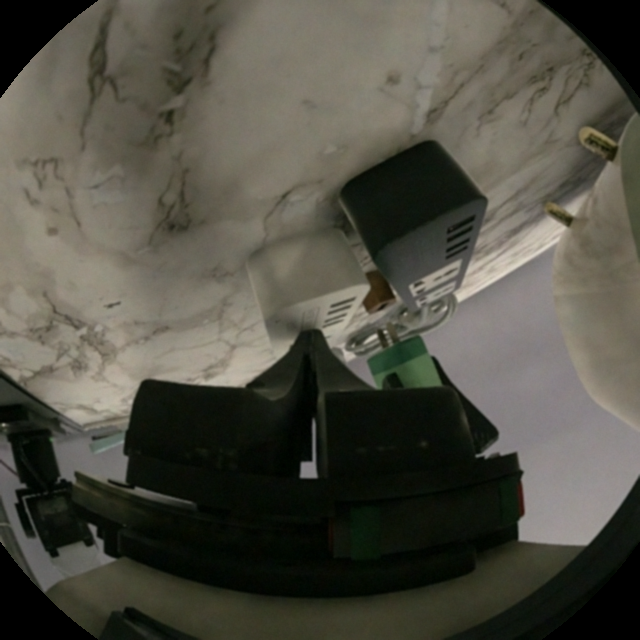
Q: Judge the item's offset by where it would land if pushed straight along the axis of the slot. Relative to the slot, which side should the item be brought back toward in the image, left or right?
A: Right

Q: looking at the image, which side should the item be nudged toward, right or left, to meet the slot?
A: right

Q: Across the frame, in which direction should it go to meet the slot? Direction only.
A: right
